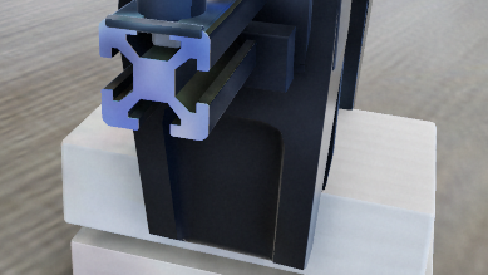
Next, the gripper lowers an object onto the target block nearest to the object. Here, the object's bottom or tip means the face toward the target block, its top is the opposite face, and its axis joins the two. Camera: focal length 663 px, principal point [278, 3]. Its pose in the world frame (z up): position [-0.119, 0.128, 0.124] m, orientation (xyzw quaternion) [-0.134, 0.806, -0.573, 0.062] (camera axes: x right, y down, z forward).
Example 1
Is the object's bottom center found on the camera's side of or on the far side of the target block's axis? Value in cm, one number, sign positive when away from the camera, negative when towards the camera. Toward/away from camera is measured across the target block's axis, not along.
+0.10
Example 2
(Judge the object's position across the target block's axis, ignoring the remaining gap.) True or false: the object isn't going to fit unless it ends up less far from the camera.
True
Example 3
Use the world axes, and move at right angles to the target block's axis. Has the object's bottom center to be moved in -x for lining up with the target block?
yes
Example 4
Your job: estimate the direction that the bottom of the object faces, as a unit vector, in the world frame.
[0.01, 0.02, -1.00]
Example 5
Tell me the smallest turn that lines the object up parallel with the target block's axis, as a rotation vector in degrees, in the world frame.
[-1, 1, 0]
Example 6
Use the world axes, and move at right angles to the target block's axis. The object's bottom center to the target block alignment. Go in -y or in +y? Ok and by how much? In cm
0.05 cm +y
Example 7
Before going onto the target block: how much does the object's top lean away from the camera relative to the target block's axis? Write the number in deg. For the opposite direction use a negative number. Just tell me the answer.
+1
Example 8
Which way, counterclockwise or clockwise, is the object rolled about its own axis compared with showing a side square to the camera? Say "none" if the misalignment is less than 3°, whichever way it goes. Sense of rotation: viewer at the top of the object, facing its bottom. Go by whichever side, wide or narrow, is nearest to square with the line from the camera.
clockwise
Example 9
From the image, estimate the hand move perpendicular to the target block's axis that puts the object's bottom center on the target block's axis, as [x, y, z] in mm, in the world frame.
[-1.8, 0.5, 0.0]
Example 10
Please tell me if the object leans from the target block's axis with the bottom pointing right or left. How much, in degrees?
1° left
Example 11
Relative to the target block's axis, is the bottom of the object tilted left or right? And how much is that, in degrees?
1° left
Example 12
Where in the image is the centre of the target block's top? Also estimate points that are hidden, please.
[262, 221]
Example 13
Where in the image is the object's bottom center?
[254, 208]
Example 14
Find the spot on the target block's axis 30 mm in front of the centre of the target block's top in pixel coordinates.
[271, 68]
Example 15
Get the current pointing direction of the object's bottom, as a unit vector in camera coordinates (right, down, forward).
[-0.07, 0.95, 0.32]
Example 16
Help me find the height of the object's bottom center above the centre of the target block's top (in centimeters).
0.19
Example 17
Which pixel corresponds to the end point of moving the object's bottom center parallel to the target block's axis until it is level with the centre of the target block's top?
[254, 216]
